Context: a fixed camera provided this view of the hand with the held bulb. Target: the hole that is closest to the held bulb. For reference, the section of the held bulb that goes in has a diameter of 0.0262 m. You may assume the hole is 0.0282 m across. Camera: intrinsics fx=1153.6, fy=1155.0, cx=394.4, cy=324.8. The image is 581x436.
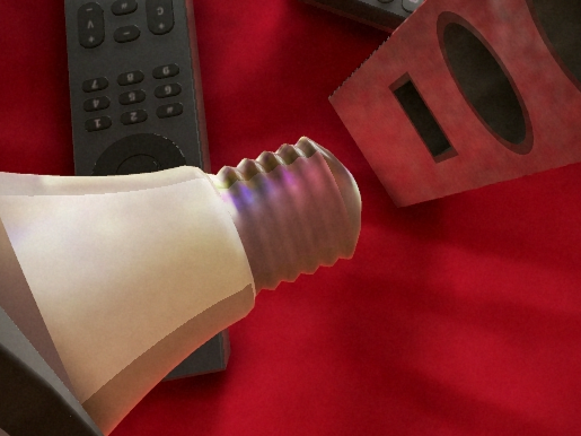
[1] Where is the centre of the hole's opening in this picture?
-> (483, 84)
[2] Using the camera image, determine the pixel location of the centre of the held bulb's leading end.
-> (352, 188)
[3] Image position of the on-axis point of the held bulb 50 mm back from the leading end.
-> (119, 279)
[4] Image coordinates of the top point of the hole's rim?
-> (446, 24)
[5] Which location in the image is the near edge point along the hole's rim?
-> (503, 71)
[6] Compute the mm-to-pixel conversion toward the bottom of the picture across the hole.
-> 4.9
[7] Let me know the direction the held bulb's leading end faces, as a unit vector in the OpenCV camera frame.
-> [0.89, -0.38, 0.24]
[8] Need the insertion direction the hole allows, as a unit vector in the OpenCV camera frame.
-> [0.82, -0.56, 0.14]
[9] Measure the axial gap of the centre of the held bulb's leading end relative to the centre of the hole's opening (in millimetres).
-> 33.8 mm
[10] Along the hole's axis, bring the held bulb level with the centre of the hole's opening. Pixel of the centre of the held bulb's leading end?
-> (486, 100)
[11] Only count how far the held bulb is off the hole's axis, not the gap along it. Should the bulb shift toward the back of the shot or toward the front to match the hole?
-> Toward the front
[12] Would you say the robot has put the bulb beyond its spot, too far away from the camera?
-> Yes
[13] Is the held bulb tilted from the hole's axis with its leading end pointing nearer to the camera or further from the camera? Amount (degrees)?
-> Further, 5°
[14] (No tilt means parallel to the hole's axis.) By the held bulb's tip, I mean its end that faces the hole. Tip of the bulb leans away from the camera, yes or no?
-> Yes
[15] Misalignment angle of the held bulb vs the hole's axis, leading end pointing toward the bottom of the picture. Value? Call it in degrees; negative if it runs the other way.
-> +11
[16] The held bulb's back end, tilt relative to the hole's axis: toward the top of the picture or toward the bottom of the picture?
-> Up
